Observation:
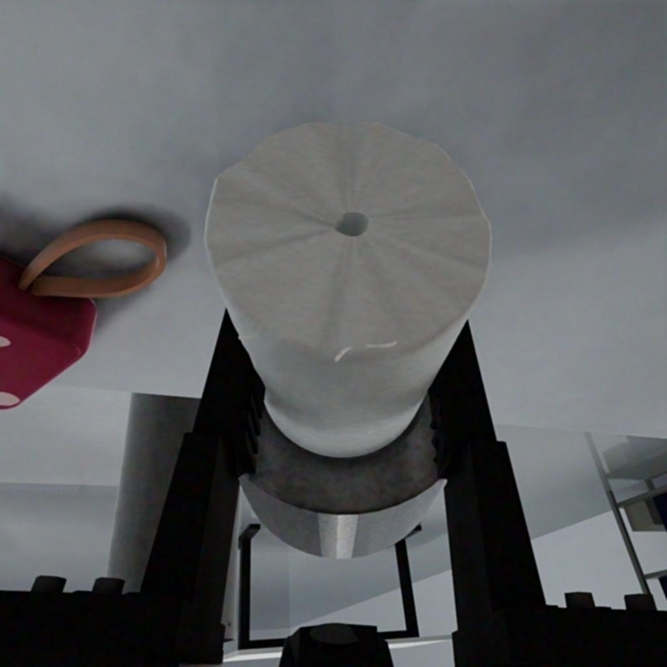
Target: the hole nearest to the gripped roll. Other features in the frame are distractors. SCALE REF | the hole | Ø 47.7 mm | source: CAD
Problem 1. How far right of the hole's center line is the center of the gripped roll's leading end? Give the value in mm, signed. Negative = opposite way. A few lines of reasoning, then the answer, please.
Leading end at [341, 377], hole at [342, 376]
Gap along the axis ≈ 4.0 mm
Pushed straight in, it lands at [341, 384]
Its miss has a component of 0.9 px left
Scale that way ≈ 3.62 px/mm
Offset = 0.9 / 3.62 = 0.2 mm
=> -0.2
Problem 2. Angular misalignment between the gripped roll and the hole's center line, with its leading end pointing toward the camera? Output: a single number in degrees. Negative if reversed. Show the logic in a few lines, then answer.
If it were straight, the gripped roll would be seen about 29° from end-on
It's seen about 20° from end-on
Its tail end leans 29 - 20 = 9° toward the camera, so its leading end points away from the camera
=> -9
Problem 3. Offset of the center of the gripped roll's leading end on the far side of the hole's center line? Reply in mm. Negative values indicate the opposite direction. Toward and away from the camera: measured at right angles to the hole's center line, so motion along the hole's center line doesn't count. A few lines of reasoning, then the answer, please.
Leading end at [341, 377], hole at [342, 376]
Gap along the axis ≈ 4.0 mm
Pushed straight in, it lands at [341, 384]
Its miss has a component of 7.4 px toward the camera
Scale that way ≈ 3.2 px/mm
Offset = 7.4 / 3.2 = 2.3 mm
=> -2.3
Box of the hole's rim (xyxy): [257, 307, 429, 460]
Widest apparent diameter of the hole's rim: 172 px
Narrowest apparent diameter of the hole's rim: 152 px
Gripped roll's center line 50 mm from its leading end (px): [347, 281]
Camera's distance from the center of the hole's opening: 14.2 cm
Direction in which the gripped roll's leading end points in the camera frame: [-0.01, 0.42, 0.91]
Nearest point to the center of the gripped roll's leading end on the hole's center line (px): [343, 369]
